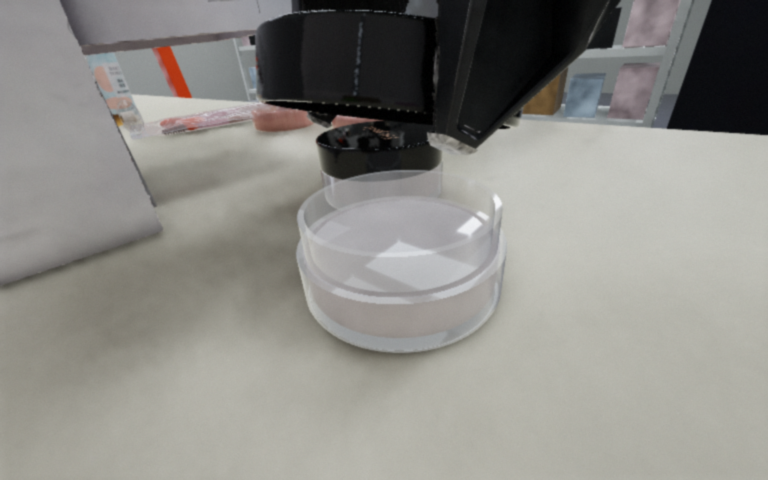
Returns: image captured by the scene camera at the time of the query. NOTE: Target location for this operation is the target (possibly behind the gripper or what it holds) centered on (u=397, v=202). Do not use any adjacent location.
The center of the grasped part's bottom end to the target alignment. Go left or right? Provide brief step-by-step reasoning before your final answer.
Bottom at [388, 116], target at [397, 202]
Gap along the axis ≈ 19.8 mm
Pushed straight on, it lands at [393, 203]
Its miss has a component of 4.4 px left
Scale that way ≈ 4.15 px/mm
Offset = 4.4 / 4.15 = 1.1 mm
Answer: right
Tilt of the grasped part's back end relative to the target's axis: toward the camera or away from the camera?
away
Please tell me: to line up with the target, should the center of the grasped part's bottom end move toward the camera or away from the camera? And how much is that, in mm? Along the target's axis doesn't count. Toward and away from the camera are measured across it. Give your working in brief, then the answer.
Bottom at [388, 116], target at [397, 202]
Gap along the axis ≈ 19.8 mm
Pushed straight on, it lands at [393, 203]
Its miss has a component of 0.3 px toward the camera
Scale that way ≈ 1.69 px/mm
Offset = 0.3 / 1.69 = 0.2 mm
Answer: away, 0.2 mm
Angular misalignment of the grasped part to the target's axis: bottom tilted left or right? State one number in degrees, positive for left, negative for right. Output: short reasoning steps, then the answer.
Bottom at [388, 116]
10 mm back along its center line: [393, 64]
If it were straight, that would be at [385, 63]
The difference has a component of 8.0 px right
At about 5.04 px/mm, that's 8.0 / 5.04 = 1.6 mm
Its back end leans asin(1.6 / 10) = 9° that way, so its bottom points left
Answer: 9
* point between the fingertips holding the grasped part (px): [366, 133]
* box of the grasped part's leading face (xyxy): [256, 99, 519, 129]
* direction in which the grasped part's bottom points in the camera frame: [-0.10, 0.95, 0.31]
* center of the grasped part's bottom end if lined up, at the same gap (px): [393, 116]
